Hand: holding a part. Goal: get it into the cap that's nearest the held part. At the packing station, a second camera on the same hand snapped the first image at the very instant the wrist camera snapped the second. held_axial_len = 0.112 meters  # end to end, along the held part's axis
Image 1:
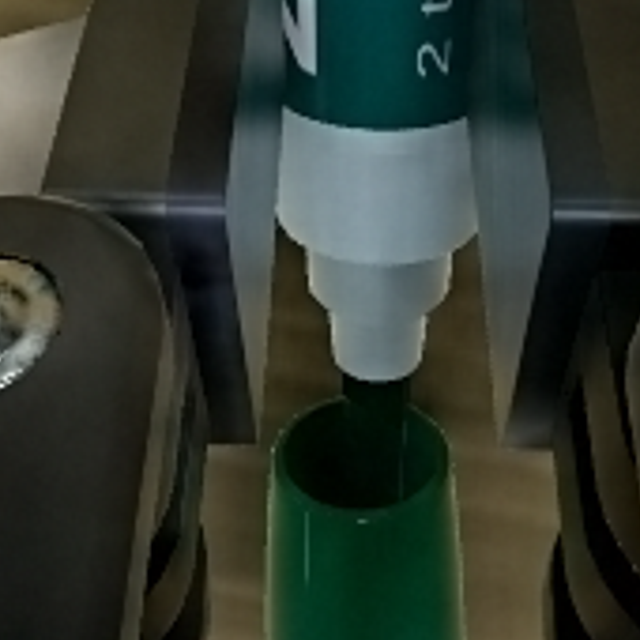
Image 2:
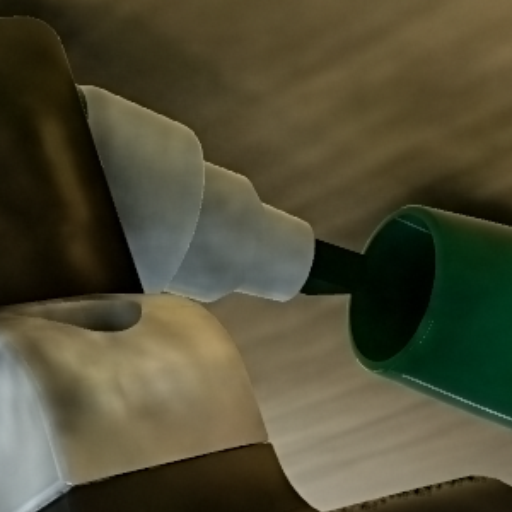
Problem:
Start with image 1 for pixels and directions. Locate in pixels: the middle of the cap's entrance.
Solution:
[361, 450]

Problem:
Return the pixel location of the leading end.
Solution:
[388, 414]

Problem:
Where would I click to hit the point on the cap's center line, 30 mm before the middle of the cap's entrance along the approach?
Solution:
[354, 137]

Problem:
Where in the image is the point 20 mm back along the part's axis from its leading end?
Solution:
[392, 203]

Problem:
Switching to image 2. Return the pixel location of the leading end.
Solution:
[356, 277]

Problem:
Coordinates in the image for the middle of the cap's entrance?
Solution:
[391, 287]

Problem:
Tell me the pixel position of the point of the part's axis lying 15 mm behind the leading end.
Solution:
[207, 229]

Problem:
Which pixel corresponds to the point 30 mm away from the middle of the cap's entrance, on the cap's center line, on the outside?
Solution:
[92, 189]

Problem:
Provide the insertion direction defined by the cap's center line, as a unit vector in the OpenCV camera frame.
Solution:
[0.90, 0.33, 0.29]

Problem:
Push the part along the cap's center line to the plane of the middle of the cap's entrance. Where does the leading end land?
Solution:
[407, 294]

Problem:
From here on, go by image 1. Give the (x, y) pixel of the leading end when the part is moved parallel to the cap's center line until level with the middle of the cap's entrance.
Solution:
[388, 465]

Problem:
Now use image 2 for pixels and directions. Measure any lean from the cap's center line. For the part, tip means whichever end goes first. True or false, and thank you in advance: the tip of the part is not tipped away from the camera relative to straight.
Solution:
False

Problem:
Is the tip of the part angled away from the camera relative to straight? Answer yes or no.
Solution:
yes

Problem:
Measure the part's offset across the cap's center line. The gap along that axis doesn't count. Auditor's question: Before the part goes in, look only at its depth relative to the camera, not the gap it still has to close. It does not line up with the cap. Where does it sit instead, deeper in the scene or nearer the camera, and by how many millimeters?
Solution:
Nearer the camera, 3.0 mm

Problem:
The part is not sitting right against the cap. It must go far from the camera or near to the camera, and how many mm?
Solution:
Far from the camera, by 3.0 mm.

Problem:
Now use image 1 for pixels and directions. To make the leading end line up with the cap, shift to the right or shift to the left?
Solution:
Left
